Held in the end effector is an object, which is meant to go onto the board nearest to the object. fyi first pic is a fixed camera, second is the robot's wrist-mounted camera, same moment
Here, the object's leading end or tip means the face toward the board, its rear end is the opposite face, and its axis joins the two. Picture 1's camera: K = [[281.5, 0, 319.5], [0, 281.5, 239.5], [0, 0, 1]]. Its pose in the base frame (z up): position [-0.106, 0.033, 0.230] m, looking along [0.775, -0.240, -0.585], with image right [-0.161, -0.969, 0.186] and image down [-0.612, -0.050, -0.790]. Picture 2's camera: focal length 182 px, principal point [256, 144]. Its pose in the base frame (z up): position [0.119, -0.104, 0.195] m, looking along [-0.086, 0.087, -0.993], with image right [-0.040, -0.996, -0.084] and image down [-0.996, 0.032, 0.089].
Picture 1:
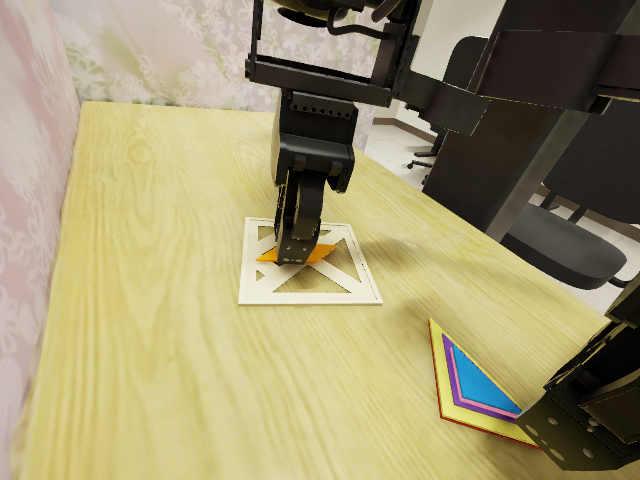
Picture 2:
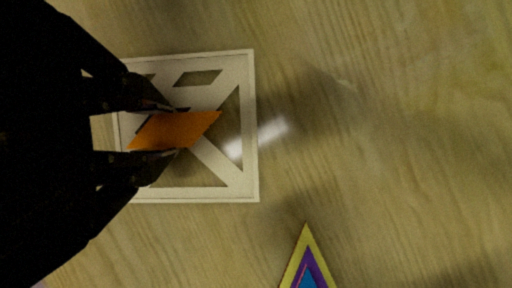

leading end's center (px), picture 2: [173, 130]
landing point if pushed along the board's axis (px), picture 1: [299, 255]
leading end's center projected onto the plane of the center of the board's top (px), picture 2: [175, 130]

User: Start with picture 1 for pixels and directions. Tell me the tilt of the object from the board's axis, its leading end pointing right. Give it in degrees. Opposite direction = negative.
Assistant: -0.5

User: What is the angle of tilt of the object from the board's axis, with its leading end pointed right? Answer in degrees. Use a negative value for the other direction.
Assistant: -0.5
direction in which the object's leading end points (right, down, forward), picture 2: [0.08, -0.10, 0.99]
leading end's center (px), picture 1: [299, 253]
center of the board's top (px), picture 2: [183, 131]
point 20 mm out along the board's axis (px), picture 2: [171, 131]
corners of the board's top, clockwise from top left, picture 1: [249, 220], [346, 226], [377, 301], [244, 301]
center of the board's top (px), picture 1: [306, 256]

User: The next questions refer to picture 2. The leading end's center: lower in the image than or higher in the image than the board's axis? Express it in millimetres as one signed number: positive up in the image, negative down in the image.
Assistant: 0.9
